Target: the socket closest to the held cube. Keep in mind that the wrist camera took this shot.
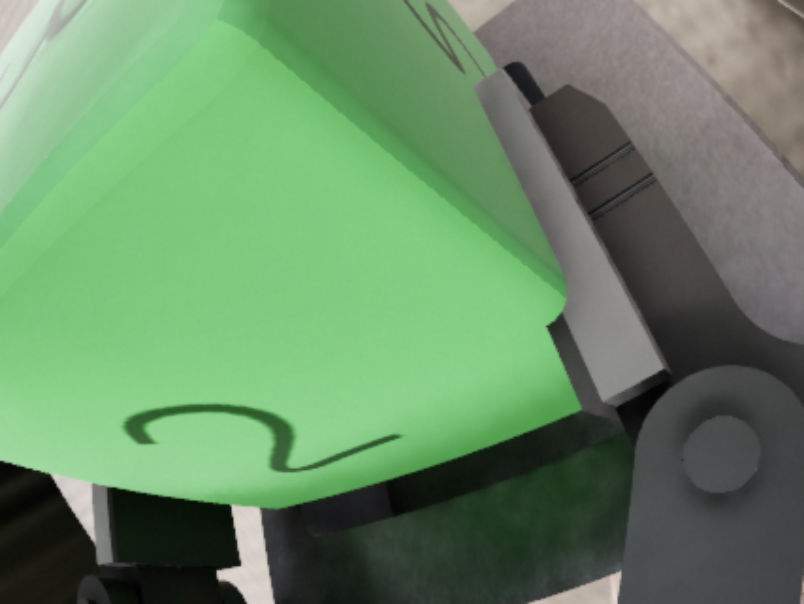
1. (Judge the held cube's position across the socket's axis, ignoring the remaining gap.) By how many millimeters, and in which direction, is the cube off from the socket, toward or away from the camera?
4.4 mm away from the camera
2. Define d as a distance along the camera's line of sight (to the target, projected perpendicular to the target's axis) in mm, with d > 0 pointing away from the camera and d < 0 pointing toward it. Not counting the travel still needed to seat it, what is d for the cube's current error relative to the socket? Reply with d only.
4.4
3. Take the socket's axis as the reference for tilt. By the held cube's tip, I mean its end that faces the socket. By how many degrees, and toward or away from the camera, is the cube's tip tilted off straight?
5 degrees, away from the camera.
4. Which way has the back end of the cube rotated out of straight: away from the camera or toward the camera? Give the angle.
Toward the camera, 5°
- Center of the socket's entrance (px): (417,290)
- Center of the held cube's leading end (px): (384,274)
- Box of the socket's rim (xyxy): [272, 47, 712, 556]
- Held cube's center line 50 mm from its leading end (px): (150,131)
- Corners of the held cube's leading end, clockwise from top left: (242,214), (483,43), (660,372), (279,528)
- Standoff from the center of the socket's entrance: 0.49 cm
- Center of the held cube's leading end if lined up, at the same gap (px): (400,281)
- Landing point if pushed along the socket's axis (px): (401,283)
